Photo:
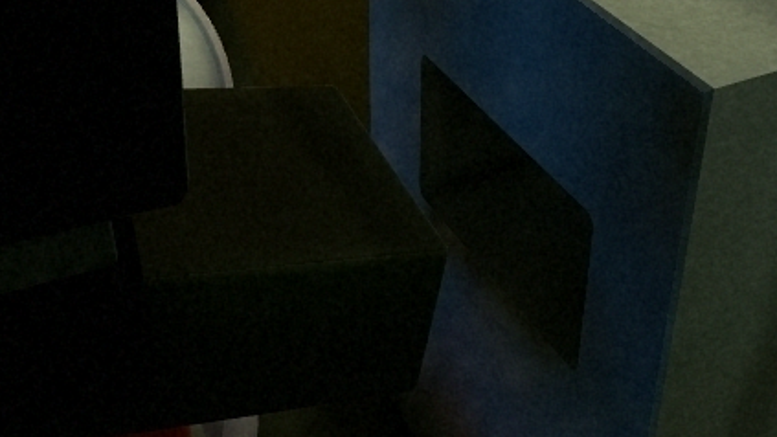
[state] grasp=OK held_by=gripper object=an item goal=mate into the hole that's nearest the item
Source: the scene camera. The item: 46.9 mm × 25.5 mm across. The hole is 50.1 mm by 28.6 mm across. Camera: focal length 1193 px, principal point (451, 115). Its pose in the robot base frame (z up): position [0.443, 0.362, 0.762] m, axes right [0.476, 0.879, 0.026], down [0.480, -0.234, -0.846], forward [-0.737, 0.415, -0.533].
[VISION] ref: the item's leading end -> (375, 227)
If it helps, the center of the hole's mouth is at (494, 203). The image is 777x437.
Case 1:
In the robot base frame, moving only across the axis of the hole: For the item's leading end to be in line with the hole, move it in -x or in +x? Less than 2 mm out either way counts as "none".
+x

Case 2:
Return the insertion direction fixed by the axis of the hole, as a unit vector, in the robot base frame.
[0.00, 1.00, 0.00]

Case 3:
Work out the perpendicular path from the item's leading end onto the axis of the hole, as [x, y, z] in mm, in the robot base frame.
[5.0, 0.0, 1.9]

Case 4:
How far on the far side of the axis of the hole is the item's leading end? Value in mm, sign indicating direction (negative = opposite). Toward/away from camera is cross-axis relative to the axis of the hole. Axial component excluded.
5

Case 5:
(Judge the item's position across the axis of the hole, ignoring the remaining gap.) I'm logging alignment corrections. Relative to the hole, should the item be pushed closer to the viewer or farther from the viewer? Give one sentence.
It should be pushed closer to the viewer.

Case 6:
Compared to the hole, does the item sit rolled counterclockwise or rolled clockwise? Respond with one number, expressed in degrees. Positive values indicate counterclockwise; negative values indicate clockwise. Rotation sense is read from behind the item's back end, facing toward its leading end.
0

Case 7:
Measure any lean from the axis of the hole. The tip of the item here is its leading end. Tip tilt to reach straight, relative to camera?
3° toward the camera.

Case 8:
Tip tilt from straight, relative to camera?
3° away from the camera.

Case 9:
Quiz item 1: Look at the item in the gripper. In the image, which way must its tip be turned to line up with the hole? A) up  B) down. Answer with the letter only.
A

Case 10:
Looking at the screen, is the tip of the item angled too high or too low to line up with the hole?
Too low

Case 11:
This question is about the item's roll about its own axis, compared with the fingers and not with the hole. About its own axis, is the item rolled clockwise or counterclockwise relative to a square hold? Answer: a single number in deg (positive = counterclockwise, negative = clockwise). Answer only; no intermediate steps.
1
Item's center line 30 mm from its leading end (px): (179, 244)
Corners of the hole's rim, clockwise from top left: (421, 51), (594, 217), (576, 375), (419, 193)
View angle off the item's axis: 67°
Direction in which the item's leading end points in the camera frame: [0.89, -0.04, 0.45]
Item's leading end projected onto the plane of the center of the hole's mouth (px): (478, 196)
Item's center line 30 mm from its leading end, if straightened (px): (184, 285)
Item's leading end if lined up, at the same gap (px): (390, 235)
